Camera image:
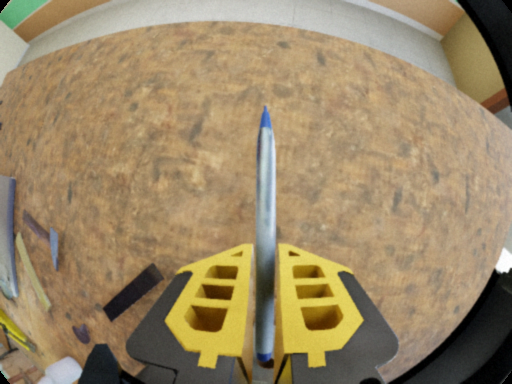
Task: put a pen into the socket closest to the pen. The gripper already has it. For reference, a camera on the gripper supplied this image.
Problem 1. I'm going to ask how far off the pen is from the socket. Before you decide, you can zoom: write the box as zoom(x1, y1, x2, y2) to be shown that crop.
zoom(210, 284, 310, 384)
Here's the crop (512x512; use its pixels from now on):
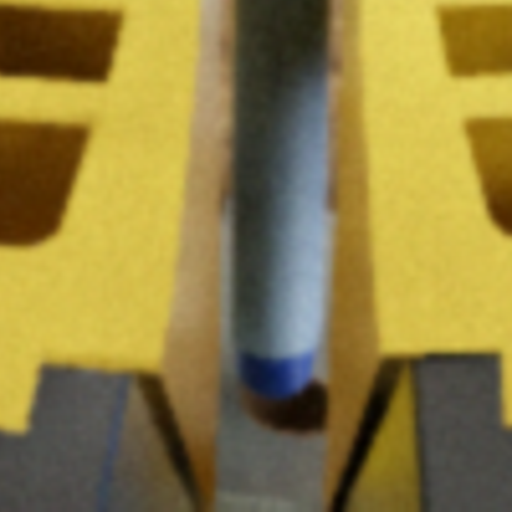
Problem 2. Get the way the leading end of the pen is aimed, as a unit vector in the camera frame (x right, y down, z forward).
[0.00, 1.00, -0.07]
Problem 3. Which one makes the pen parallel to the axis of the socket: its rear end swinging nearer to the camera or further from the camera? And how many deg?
3° further
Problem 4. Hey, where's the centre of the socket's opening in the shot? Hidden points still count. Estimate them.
(294, 403)
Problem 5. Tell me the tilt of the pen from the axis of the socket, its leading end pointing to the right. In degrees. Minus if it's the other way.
9
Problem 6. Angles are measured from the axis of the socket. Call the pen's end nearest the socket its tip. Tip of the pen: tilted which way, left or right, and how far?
9° to the right
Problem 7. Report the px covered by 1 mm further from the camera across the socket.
5.4
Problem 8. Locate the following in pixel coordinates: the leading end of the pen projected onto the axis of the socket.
(298, 388)
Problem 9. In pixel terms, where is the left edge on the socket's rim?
(245, 393)
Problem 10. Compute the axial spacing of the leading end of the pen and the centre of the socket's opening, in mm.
2.3
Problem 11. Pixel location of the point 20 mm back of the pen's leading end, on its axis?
(277, 236)
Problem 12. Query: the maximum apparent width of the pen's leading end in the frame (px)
73
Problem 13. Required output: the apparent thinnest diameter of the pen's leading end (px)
42
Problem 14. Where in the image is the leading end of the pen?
(274, 381)
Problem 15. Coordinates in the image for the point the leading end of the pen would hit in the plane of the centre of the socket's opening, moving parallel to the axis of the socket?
(270, 396)
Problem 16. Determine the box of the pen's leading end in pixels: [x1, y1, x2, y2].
[237, 360, 310, 403]
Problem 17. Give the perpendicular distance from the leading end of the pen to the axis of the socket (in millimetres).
2.7
